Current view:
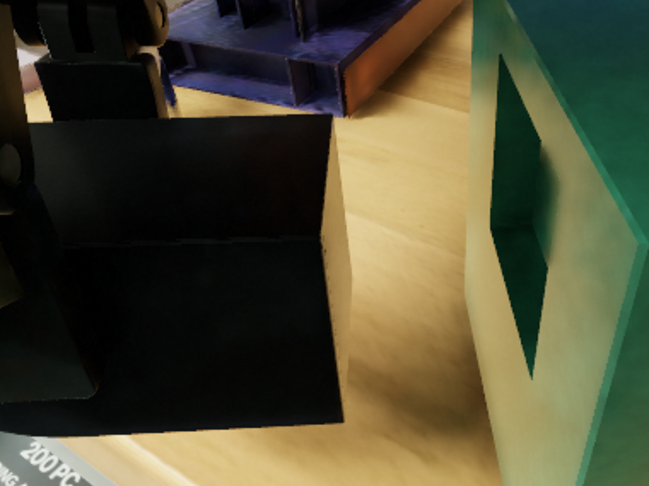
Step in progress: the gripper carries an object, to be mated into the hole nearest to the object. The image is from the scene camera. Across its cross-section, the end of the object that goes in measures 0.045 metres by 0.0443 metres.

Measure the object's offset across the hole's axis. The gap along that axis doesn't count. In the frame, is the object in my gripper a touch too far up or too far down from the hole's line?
down
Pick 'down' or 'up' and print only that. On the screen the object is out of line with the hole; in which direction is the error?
down
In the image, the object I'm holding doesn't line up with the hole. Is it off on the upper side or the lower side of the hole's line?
lower
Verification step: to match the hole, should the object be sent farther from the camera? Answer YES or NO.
NO
